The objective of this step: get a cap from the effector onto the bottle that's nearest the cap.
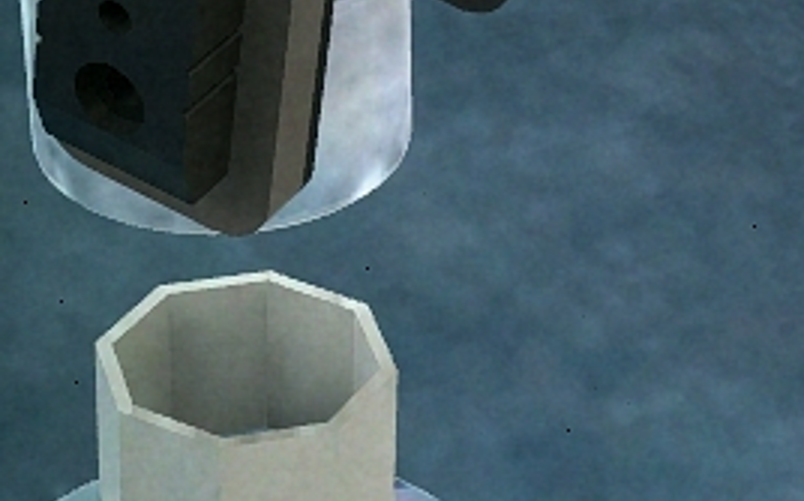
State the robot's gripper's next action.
Swing the cap's top 3° right and 4° closer to the camera, pivoting on its lower end. Move the cap 2 mm right and 3 mm closer to the camera. Then push it straight on.
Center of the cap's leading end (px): [224, 145]
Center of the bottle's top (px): [247, 354]
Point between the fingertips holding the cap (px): [310, 2]
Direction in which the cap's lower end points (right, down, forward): [-0.04, 0.85, 0.52]
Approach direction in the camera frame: [-0.09, 0.82, 0.57]
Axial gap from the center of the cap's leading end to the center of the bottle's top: 21 mm
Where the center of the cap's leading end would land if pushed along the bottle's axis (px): [224, 337]
